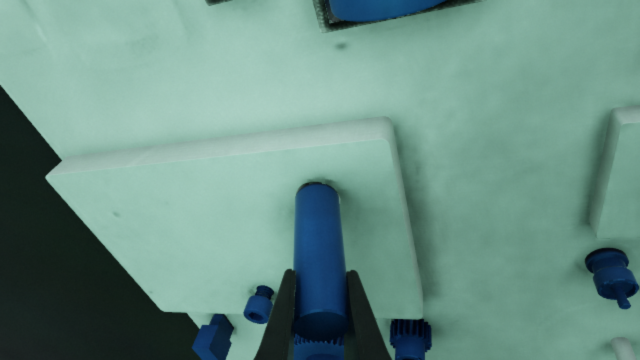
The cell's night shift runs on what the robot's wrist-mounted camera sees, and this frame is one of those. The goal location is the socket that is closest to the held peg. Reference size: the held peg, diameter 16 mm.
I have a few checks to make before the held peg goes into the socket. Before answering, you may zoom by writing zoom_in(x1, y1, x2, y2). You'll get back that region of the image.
zoom_in(160, 100, 420, 360)
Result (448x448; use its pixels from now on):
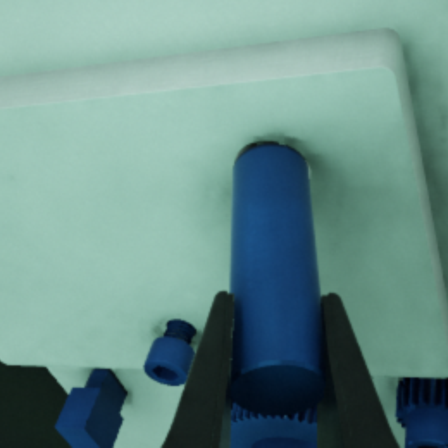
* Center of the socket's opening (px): (272, 170)
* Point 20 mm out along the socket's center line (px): (252, 239)
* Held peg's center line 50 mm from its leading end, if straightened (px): (208, 388)
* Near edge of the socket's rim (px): (280, 143)
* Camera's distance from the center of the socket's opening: 15.2 cm
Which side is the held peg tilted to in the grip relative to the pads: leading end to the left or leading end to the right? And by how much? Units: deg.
Left, 1 deg
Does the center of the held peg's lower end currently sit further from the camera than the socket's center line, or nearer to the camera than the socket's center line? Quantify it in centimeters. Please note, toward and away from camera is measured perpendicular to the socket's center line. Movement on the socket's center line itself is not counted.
Nearer, 0.43 cm
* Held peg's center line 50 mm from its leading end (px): (278, 391)
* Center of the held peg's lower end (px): (270, 170)
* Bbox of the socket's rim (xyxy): [235, 142, 310, 197]
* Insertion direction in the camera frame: [0.19, -0.65, 0.74]
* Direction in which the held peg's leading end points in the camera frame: [-0.03, -0.65, 0.76]
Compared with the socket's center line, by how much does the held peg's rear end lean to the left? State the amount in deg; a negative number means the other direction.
-12
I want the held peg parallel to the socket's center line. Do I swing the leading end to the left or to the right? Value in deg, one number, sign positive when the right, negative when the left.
12
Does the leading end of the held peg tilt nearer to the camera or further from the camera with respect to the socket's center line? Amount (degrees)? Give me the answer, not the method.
Further, 4 deg
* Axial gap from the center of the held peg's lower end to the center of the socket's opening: 0.44 cm
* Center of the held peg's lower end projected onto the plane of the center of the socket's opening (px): (274, 156)
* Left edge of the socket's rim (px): (235, 159)
